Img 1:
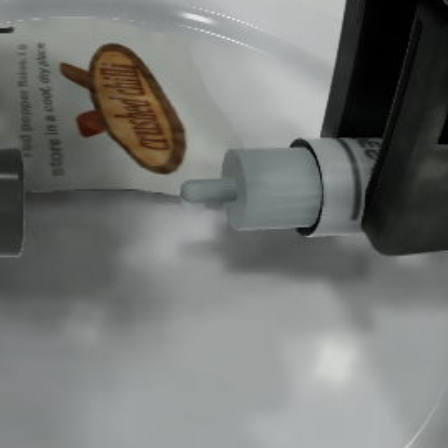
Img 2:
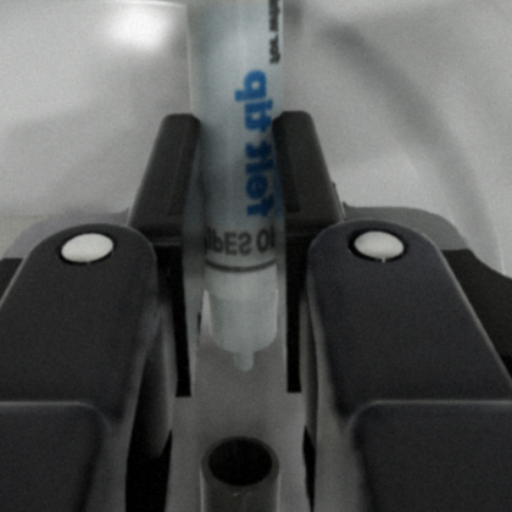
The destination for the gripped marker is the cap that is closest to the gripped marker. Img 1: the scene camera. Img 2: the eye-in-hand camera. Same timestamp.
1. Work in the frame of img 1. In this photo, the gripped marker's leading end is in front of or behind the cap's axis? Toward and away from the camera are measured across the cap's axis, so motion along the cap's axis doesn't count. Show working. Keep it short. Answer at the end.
Img 1: leading end at [179, 192], cap at [21, 202]
Img 2: leading end at [244, 369], cap at [240, 461]
Let g be the gap along the axis, d the offset away from img 1's camera, and s the offset downward in img 1
s ≈ -1.9 mm
In img 1 it looks 21.7 mm out along the axis: 1.0 g - 0.05 d = 21.7
In img 2 it looks 0.8 mm across the axis (right is positive): -0.73 d + 0.69 s = 0.8
Solving: g = 21.6 mm, d = -2.9 mm
Final answer: In front

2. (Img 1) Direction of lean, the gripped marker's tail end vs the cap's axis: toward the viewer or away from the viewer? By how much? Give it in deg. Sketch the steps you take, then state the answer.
Leading end at [179, 192]
20 mm back along its center line: [310, 187]
If it were straight, that would be at [307, 200]
The difference has a component of 3.9 px toward the viewer
At about 3.2 px/mm, that's 3.9 / 3.2 = 1.2 mm
Its tail end leans asin(1.2 / 20) = 3° that way, so its leading end points away from the viewer
Final answer: 3° toward
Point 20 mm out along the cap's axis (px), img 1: [163, 205]
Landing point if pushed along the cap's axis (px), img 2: [244, 475]
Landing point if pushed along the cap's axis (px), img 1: [22, 188]

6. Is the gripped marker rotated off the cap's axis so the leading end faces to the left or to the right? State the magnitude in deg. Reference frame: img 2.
1° right
